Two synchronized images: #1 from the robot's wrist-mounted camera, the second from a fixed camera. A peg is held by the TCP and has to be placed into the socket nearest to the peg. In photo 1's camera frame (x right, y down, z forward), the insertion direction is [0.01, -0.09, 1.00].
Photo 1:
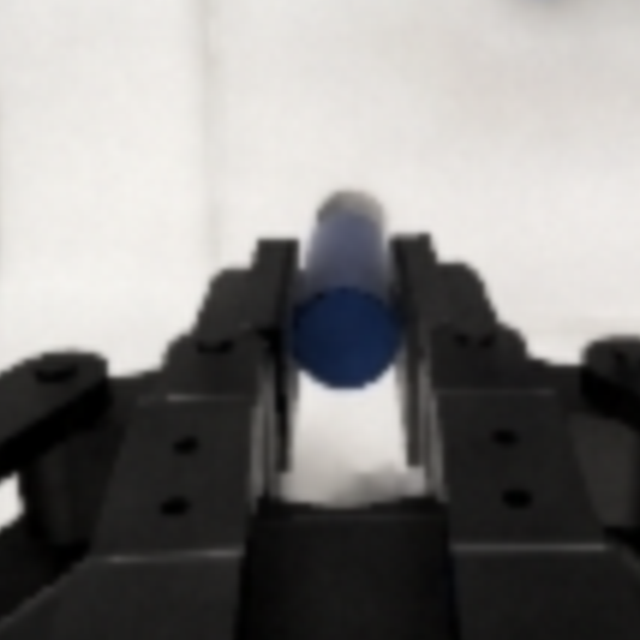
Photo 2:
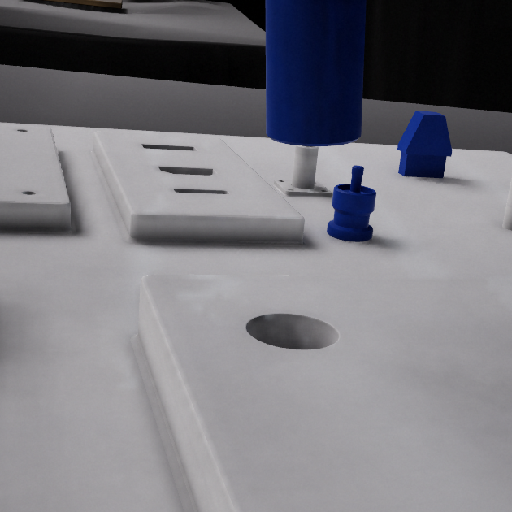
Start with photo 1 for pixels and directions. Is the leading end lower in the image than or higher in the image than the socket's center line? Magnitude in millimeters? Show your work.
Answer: Leading end at (347, 250), socket at (351, 224)
Gap along the axis ≈ 35.3 mm
Pushed straight in, it lands at (349, 224)
Its miss has a component of 0.1 px down in the image
Scale that way ≈ 4.21 px/mm
Offset = 0.1 / 4.21 = 0.0 mm
Answer: 0.0 mm

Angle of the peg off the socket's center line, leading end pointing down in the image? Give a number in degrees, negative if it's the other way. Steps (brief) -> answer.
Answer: Leading end at (347, 250)
30 mm back along its center line: (345, 299)
If it were straight, that would be at (343, 281)
The difference has a component of 18.0 px down in the image
At about 5.9 px/mm, that's 18.0 / 5.9 = 3.1 mm
Its rear end leans asin(3.1 / 30) = 6° that way, so its leading end points up in the image
Answer: -6
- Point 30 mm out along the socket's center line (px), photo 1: (349, 245)
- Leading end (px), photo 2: (313, 136)
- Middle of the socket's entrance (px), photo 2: (292, 330)
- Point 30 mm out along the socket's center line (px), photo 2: (310, 167)
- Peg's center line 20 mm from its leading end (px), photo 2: (315, 12)
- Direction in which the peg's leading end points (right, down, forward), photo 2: [-0.02, 0.92, 0.39]
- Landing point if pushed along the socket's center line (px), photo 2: (292, 329)

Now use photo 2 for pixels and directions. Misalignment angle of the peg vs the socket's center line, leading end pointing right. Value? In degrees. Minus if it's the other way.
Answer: 5
